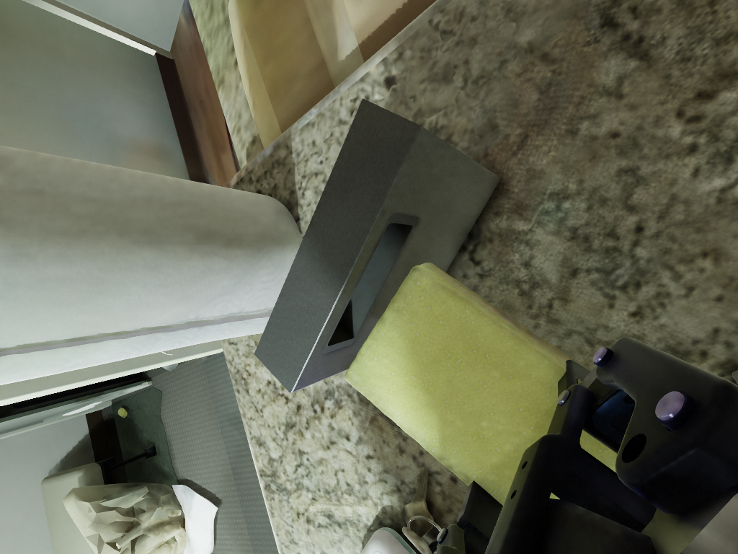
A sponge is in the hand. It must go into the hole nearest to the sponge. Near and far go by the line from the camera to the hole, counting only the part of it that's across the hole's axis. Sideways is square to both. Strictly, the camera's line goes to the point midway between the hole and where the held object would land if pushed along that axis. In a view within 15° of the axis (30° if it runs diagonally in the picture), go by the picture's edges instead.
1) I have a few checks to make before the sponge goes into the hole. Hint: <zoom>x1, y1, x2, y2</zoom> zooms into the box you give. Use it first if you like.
<zoom>170, 120, 580, 530</zoom>
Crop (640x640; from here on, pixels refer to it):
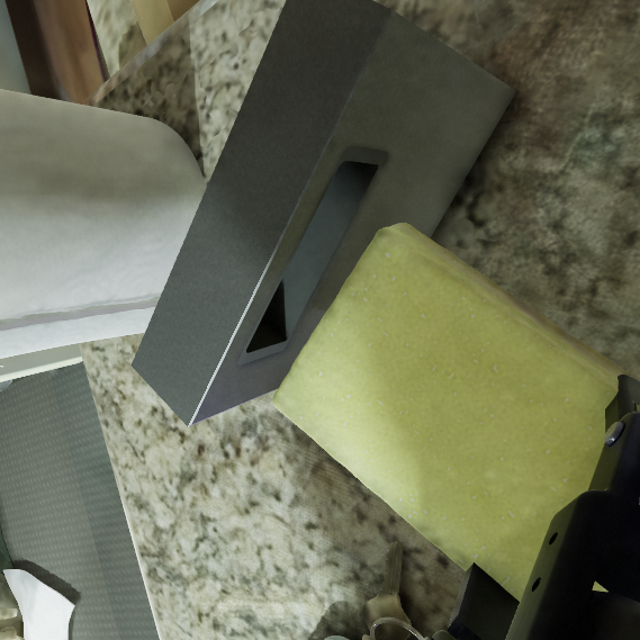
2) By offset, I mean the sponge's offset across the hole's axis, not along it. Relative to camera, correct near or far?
Near
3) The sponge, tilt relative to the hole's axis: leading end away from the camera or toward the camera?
Toward
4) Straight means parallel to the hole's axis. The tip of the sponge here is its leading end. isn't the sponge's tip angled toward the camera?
yes
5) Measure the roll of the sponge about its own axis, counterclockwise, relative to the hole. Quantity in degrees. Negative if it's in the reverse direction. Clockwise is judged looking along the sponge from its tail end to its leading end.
0
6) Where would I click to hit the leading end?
(332, 311)
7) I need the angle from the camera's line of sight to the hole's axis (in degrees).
65 degrees
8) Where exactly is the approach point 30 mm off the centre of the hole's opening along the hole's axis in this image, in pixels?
(383, 316)
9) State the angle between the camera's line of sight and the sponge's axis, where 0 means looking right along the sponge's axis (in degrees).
78 degrees
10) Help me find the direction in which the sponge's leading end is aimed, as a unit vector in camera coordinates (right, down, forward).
[-0.77, -0.57, 0.30]
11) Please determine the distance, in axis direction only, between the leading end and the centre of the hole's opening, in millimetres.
14.9 mm
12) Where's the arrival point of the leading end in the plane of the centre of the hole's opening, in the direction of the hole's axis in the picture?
(298, 284)
